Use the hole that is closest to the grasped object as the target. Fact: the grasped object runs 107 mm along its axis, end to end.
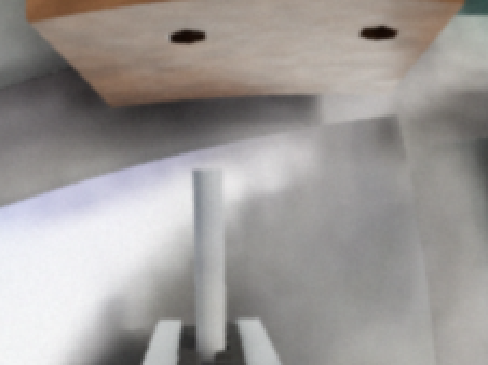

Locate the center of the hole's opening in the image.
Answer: [186, 37]
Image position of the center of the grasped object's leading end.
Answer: [207, 169]
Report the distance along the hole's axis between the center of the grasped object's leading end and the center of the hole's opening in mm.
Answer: 18.2 mm
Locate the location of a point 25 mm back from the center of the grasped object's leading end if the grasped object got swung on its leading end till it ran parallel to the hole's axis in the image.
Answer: [218, 358]
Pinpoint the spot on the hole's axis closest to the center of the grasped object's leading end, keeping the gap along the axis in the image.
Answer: [195, 167]
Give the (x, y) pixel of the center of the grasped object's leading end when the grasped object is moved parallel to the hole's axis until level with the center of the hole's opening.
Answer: [199, 41]
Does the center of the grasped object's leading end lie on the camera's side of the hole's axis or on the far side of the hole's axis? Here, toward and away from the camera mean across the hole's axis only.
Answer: far side
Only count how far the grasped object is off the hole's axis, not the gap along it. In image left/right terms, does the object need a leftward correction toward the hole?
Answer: Yes
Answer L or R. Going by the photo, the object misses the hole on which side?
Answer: R
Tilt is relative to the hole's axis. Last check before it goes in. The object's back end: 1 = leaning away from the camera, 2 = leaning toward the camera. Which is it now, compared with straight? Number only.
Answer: 1
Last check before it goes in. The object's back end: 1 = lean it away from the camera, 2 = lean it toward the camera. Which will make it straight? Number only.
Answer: 2
